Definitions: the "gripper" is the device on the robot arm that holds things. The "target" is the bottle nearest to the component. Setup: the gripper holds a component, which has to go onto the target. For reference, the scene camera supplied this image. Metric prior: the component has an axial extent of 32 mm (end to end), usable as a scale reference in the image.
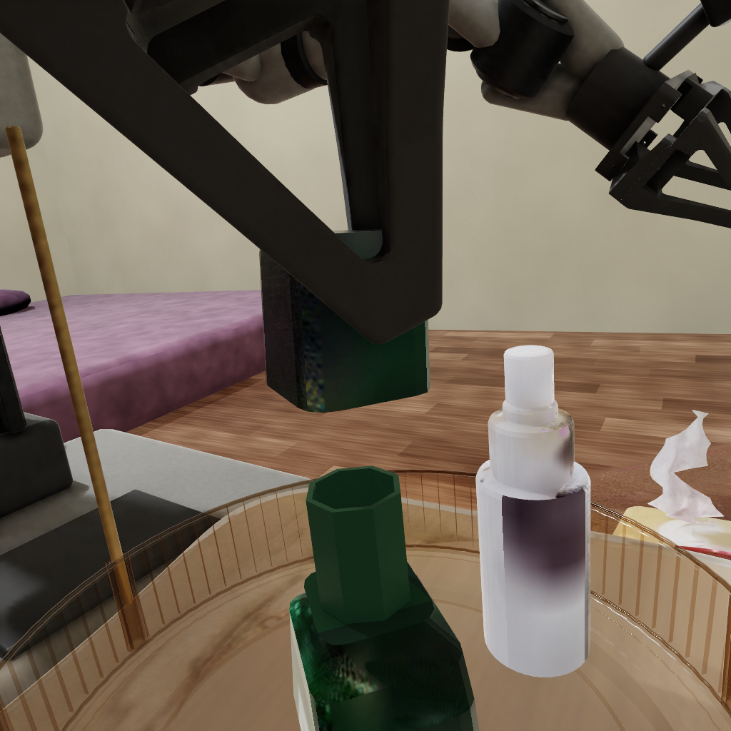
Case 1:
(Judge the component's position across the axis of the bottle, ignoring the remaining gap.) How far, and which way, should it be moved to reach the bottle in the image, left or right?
0.8 mm left
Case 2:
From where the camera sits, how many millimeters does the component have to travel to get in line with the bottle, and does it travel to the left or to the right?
0.8 mm, to the left
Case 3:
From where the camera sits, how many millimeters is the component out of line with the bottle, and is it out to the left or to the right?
0.8 mm, to the right
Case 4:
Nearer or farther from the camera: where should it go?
farther
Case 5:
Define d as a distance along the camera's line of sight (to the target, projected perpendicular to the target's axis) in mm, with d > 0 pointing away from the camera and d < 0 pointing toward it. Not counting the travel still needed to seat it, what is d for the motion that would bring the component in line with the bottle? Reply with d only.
8.0
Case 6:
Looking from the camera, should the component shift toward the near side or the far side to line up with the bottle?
Far side
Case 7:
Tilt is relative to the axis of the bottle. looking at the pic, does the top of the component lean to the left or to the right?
right
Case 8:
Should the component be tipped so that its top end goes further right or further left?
left
